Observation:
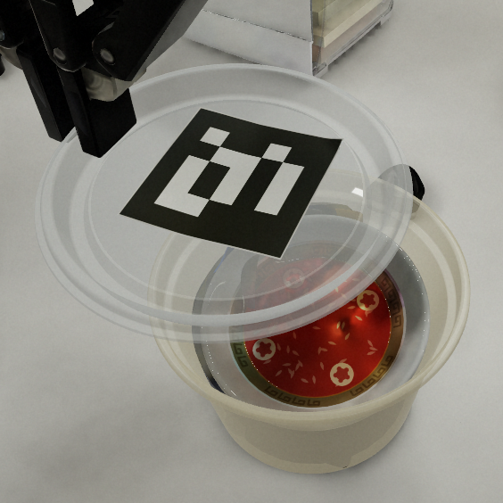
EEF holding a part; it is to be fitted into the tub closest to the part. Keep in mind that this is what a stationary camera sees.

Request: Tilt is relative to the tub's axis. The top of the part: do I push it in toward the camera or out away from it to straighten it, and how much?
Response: Out away from the camera, 4 degrees
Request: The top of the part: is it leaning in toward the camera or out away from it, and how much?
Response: In toward the camera, 4 degrees
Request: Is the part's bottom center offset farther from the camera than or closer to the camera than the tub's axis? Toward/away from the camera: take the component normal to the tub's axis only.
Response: Farther
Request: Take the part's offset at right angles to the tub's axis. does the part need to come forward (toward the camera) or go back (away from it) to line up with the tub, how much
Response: forward, 13.0 mm
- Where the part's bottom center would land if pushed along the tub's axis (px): (240, 252)
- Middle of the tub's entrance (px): (309, 272)
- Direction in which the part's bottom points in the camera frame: [-0.04, 0.64, 0.77]
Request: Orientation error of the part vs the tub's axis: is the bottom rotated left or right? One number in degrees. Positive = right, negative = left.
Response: -1
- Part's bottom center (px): (230, 194)
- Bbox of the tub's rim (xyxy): [155, 170, 461, 411]
